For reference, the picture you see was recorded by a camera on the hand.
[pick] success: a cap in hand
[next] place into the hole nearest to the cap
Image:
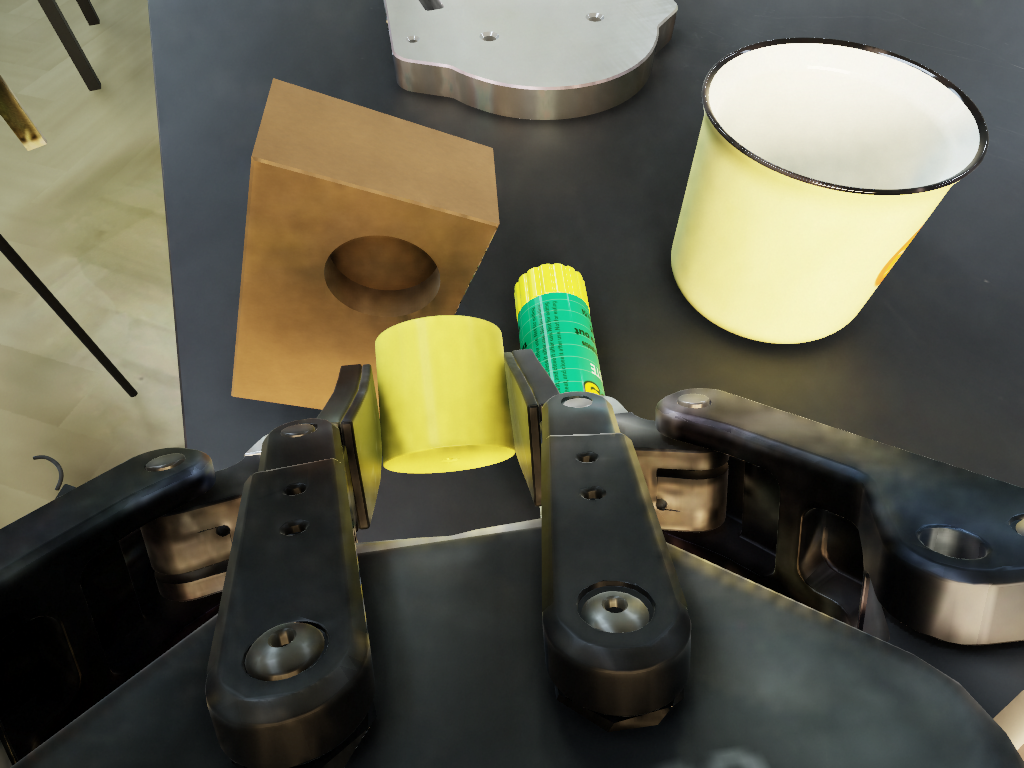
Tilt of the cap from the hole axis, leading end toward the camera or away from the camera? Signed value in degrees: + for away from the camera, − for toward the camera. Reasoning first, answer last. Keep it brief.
If it were straight, the cap would be seen about 51° from end-on
It's seen about 68° from end-on
Its rear end leans 68 - 51 = 17° away from the camera, so its leading end points toward the camera
=> -17
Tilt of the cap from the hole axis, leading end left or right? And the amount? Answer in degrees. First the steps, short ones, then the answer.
Leading end at (439, 340)
20 mm back along its center line: (446, 421)
If it were straight, that would be at (439, 411)
The difference has a component of 8.9 px right
At about 4.45 px/mm, that's 8.9 / 4.45 = 2.0 mm
Its rear end leans asin(2.0 / 20) = 6° that way, so its leading end points left
=> Left, 6 degrees
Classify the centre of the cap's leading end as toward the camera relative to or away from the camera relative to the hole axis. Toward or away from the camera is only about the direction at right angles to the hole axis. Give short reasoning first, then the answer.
Leading end at (439, 340), hole at (383, 279)
Gap along the axis ≈ 35.6 mm
Pushed straight in, it lands at (438, 239)
Its miss has a component of 43.8 px toward the camera
Scale that way ≈ 2.62 px/mm
Offset = 43.8 / 2.62 = 16.7 mm
=> Toward
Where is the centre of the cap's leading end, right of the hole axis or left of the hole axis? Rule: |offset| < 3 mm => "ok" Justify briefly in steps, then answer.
Leading end at (439, 340), hole at (383, 279)
Gap along the axis ≈ 35.6 mm
Pushed straight in, it lands at (438, 239)
Its miss has a component of 54.3 px right
Scale that way ≈ 3.61 px/mm
Offset = 54.3 / 3.61 = 15.0 mm
=> Right
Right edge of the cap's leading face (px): (501, 337)
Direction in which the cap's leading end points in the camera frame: [-0.12, -0.95, 0.29]
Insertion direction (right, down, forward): [-0.07, -0.82, 0.57]
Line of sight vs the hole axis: 46 degrees
